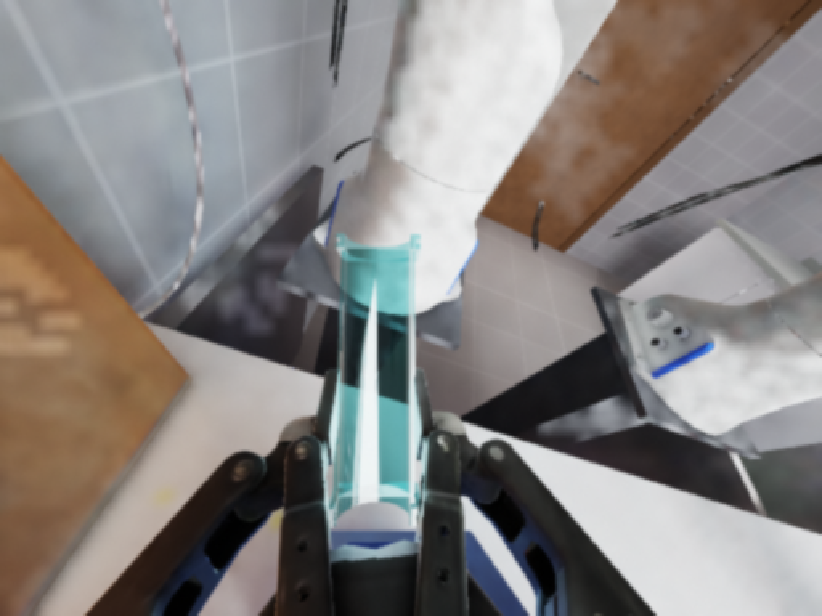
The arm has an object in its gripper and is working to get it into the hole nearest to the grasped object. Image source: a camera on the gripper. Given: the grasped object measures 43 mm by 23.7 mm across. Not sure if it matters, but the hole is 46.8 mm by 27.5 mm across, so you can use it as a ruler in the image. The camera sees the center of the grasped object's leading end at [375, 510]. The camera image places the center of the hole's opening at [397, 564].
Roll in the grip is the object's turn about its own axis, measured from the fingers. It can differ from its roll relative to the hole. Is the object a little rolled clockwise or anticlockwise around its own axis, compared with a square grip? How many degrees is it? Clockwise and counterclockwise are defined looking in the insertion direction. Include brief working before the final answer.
Across its leading end, its midline runs from [330, 511] to [419, 510]
Square in the fingers, that would run from [329, 514] to [419, 507]
So it's rolled about 6° clockwise
=> clockwise, 6 degrees
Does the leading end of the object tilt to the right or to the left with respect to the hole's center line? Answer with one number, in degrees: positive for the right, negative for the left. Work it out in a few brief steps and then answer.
Leading end at [375, 510]
50 mm back along its center line: [377, 404]
If it were straight, that would be at [396, 406]
The difference has a component of 19.0 px to the left
At about 1.96 px/mm, that's 19.0 / 1.96 = 9.7 mm
Its rear end leans asin(9.7 / 50) = 11° that way, so its leading end points to the right
=> 11
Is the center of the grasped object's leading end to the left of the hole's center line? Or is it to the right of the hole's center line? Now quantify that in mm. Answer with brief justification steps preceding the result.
Leading end at [375, 510], hole at [397, 564]
Gap along the axis ≈ 18.9 mm
Pushed straight in, it lands at [367, 552]
Its miss has a component of 32.4 px to the left
Scale that way ≈ 2.12 px/mm
Offset = 32.4 / 2.12 = 15.3 mm
=> left, 15.3 mm
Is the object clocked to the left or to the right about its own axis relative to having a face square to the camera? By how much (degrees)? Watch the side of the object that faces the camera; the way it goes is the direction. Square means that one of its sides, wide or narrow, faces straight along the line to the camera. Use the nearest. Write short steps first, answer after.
Across its leading end, its midline runs from [330, 511] to [419, 510]
Square to the camera, that would run from [330, 513] to [419, 508]
So it's rolled about 5° to the left
=> left, 5 degrees
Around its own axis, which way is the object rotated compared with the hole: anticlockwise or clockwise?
clockwise
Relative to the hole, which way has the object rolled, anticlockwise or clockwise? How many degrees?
clockwise, 16 degrees
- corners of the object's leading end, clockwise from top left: [336, 497], [418, 497], [421, 526], [323, 527]
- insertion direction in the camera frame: [-0.20, 0.97, -0.12]
